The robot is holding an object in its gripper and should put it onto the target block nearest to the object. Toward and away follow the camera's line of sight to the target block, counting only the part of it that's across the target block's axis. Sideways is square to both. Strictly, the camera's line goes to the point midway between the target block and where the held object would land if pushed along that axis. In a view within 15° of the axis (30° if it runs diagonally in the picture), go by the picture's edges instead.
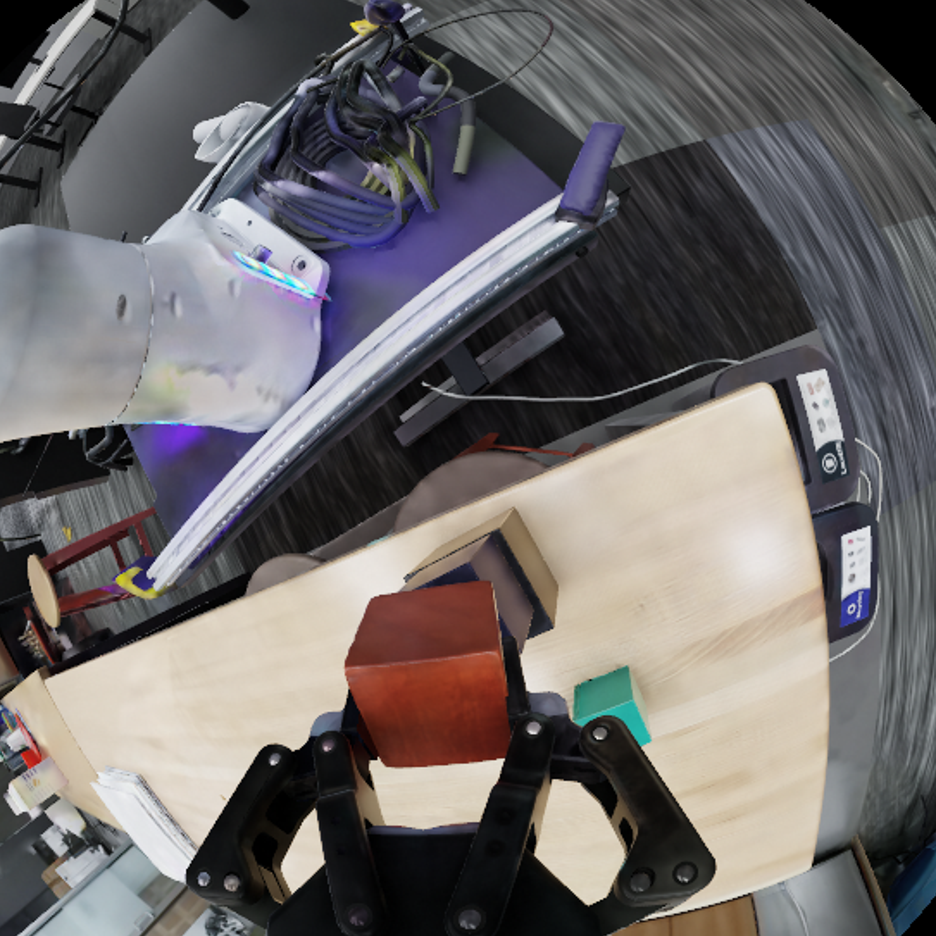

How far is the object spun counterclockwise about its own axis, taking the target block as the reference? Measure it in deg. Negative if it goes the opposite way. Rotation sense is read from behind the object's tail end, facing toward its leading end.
-21

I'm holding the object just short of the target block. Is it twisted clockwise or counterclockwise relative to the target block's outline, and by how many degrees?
Clockwise, 21 degrees.

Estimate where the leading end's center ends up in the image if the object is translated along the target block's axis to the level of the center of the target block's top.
(451, 623)

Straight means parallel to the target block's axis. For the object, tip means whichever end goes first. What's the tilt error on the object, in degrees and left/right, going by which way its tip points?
15° left

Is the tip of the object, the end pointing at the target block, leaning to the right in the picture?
No

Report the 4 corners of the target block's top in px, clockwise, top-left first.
(382, 604), (470, 562), (523, 655), (434, 687)

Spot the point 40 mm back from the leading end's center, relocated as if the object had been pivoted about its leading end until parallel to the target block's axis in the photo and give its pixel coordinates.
(407, 689)

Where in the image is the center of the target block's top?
(450, 630)

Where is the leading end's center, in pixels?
(441, 638)

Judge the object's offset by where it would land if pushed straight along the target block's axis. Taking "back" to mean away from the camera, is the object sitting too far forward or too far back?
too far forward

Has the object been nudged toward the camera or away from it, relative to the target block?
Toward it

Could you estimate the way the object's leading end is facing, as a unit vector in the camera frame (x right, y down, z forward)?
[0.04, -0.29, 0.95]

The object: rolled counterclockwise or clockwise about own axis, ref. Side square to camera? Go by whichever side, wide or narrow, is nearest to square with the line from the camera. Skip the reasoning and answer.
Counterclockwise

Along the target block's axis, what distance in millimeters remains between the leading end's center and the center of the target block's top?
14.6 mm

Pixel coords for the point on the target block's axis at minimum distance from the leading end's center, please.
(441, 645)

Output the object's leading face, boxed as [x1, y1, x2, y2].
[370, 576, 507, 688]

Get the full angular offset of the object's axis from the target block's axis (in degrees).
15°
